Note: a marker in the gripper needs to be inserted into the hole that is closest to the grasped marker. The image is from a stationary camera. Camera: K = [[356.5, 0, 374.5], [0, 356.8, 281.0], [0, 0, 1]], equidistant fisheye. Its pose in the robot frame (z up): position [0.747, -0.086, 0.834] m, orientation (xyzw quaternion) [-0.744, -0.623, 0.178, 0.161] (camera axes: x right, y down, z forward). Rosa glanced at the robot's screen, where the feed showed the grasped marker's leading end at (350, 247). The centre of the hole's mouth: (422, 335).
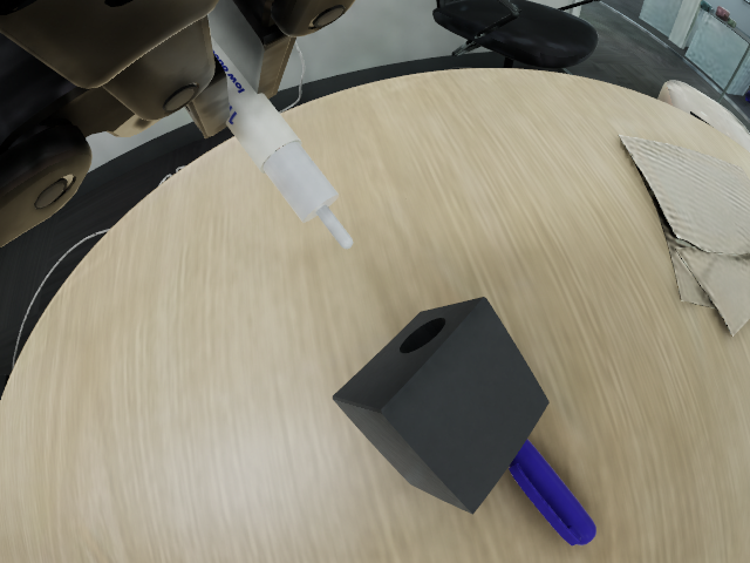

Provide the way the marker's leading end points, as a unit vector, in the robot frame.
[0.74, 0.46, -0.49]

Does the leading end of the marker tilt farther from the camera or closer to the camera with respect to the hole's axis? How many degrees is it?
1° closer

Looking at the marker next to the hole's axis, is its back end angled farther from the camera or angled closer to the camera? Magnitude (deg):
1° farther

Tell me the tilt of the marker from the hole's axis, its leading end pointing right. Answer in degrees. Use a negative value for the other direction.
1

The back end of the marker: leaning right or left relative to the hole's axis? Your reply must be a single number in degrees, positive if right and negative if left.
-1

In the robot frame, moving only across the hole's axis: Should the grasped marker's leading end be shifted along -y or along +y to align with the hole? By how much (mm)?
1.1 mm +y

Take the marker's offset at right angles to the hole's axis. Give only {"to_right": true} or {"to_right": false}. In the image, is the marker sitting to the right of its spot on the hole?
{"to_right": false}

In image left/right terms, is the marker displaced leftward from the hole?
Yes

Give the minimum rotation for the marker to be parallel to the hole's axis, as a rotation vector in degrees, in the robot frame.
[-1, 1, 0]

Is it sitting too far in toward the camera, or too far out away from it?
Too far in toward the camera

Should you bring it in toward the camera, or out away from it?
Out away from it

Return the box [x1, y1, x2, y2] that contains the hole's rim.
[399, 317, 445, 353]

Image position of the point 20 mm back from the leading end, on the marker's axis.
(294, 174)

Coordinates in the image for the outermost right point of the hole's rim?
(444, 318)

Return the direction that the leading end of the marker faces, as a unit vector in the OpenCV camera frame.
[0.60, 0.79, 0.10]

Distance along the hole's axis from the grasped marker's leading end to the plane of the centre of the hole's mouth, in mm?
25.5 mm

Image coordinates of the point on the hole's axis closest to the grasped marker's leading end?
(355, 243)

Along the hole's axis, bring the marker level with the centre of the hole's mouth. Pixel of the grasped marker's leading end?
(419, 341)
